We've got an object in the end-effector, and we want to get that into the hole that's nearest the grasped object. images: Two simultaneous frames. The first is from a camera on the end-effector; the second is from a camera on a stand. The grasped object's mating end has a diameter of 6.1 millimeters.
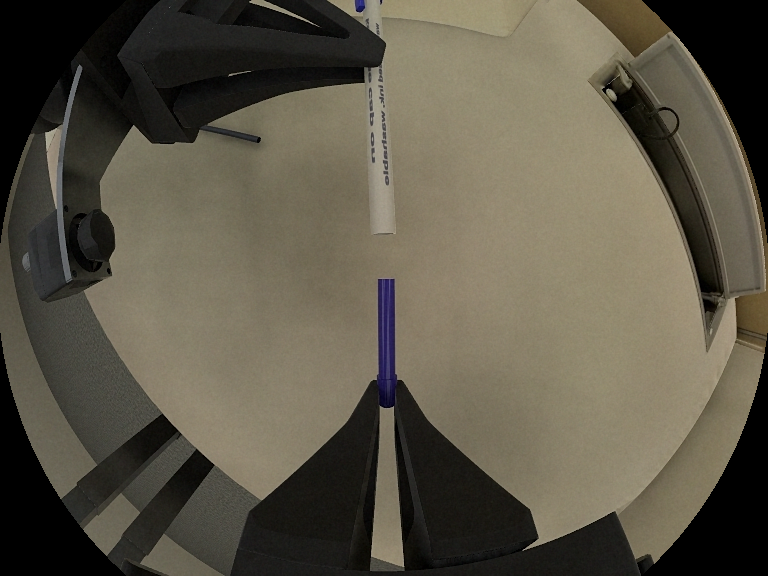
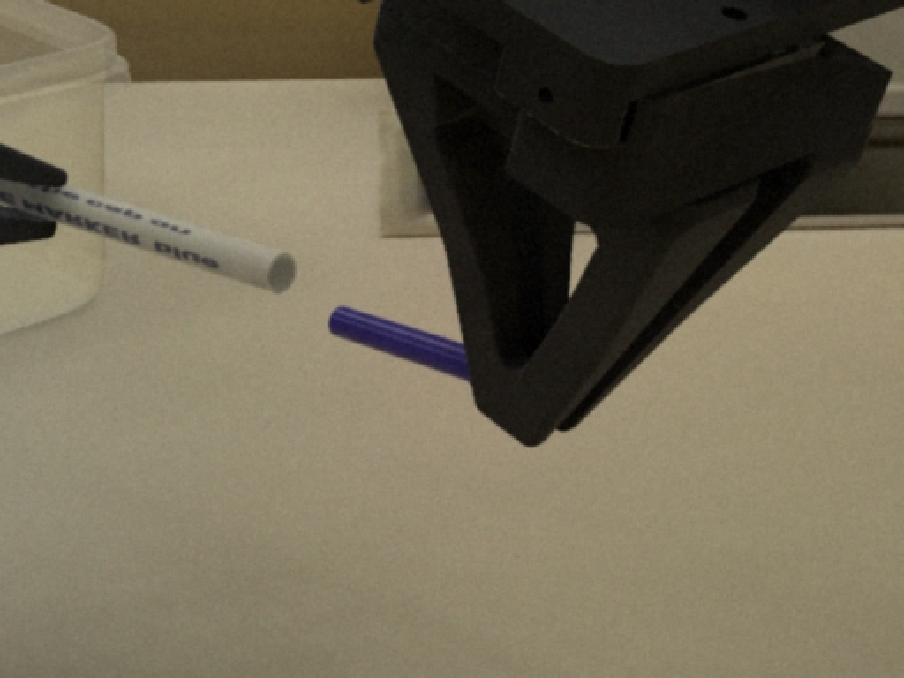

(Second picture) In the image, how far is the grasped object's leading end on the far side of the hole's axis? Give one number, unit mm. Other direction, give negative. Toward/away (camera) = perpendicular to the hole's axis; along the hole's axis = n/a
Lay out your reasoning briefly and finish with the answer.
The second picture: leading end at [340, 321], hole at [281, 273]
The first picture: leading end at [386, 278], hole at [383, 233]
Let g be the gap along the axis, d the offset away from the second picture's camera, and s the offset downward in the second picture
s ≈ 5.3 mm
In the second picture it looks 13.4 mm out along the axis: 0.75 g + 0.67 d - 0.01 s = 13.4
In the first picture it looks 0.2 mm across the axis (right is positive): 0.87 d - 0.49 s = 0.2
Solving: g = 15.1 mm, d = 3.2 mm
Answer: 3.2
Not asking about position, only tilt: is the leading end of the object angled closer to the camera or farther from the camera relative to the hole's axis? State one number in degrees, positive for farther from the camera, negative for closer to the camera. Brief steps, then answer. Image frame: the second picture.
Leading end at [340, 321]
30 mm back along its center line: [455, 358]
If it were straight, that would be at [459, 360]
The difference has a component of 4.5 px closer to the camera
At about 3.28 px/mm, that's 4.5 / 3.28 = 1.4 mm
Its tail end leans asin(1.4 / 30) = 3° that way, so its leading end points farther from the camera
Answer: 3
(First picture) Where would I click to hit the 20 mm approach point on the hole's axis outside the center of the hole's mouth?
[386, 294]
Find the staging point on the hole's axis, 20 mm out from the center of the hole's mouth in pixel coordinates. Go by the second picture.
[357, 297]
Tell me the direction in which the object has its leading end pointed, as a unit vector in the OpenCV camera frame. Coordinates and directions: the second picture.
[-0.73, -0.23, 0.64]
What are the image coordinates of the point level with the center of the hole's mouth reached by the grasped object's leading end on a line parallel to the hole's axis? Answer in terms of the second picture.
[283, 302]
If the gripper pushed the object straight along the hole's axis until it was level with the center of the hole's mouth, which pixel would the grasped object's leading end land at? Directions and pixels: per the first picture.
[384, 235]
